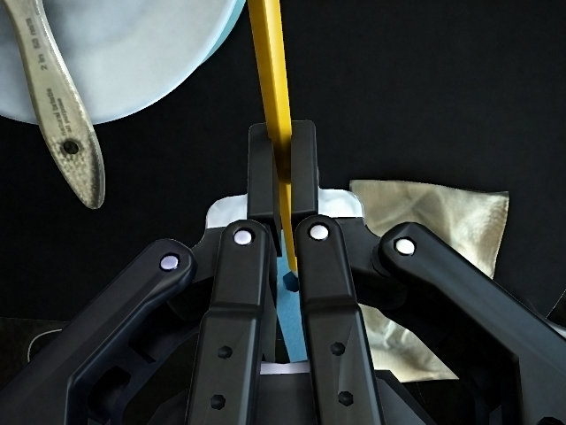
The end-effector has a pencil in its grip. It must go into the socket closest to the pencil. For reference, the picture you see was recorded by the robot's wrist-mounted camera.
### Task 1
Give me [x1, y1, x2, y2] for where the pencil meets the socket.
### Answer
[240, 240, 340, 340]
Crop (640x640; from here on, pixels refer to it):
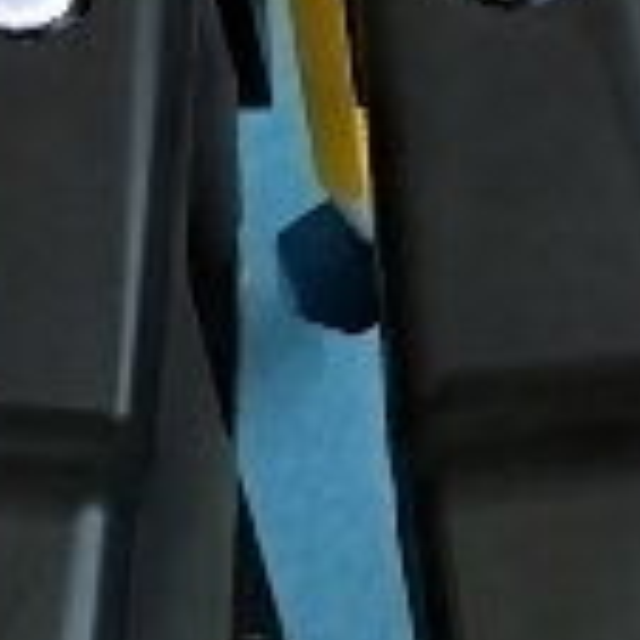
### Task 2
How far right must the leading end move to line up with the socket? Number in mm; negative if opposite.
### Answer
-2.1
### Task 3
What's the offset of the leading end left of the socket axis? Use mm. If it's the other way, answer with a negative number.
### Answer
-2.1
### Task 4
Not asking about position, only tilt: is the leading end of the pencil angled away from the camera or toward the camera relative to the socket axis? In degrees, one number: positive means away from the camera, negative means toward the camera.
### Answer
1
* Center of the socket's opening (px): (349, 262)
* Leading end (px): (373, 244)
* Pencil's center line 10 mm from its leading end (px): (365, 180)
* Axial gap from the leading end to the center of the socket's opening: 2.8 mm
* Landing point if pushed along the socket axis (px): (377, 261)
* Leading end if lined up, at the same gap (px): (344, 245)
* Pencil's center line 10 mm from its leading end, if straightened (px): (356, 181)
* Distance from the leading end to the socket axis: 2.2 mm
